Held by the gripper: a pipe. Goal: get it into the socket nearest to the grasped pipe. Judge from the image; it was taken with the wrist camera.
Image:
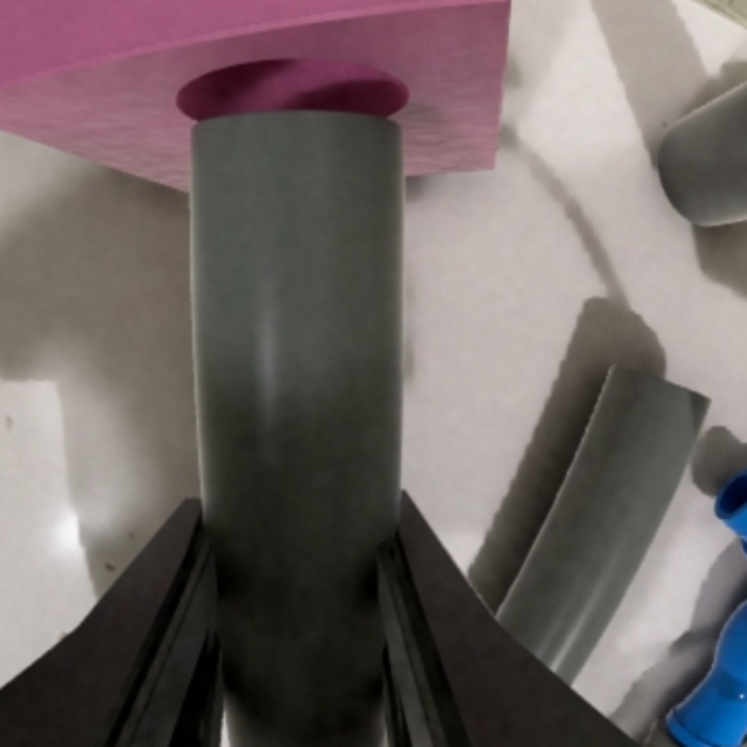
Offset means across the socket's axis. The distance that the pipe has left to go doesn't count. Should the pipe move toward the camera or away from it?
away
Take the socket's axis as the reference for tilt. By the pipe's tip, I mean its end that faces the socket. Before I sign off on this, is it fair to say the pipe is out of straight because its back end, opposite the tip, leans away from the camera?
Yes
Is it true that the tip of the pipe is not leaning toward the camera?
No
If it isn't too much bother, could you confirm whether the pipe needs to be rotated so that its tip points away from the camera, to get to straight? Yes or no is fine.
Yes
